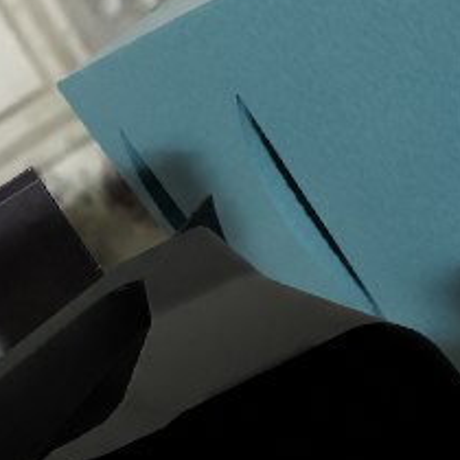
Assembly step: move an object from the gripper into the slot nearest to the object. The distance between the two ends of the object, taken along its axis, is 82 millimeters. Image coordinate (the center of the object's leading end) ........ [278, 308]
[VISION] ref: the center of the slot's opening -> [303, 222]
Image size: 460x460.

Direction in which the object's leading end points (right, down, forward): [0.48, -0.58, 0.66]
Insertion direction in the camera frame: [0.58, -0.60, 0.54]
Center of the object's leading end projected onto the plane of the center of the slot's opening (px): [320, 255]
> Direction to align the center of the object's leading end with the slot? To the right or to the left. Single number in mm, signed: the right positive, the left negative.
-5.9
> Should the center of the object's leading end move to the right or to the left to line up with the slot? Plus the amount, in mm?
5.9 mm left
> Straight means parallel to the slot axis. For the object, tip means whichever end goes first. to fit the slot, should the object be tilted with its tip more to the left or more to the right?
right
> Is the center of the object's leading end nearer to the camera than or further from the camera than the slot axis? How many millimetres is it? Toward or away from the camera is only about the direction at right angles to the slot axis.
5.6 mm further
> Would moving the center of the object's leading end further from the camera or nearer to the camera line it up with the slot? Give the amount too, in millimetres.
5.6 mm nearer
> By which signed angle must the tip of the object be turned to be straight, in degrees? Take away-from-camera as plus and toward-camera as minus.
-7°
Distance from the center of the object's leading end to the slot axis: 8.1 mm
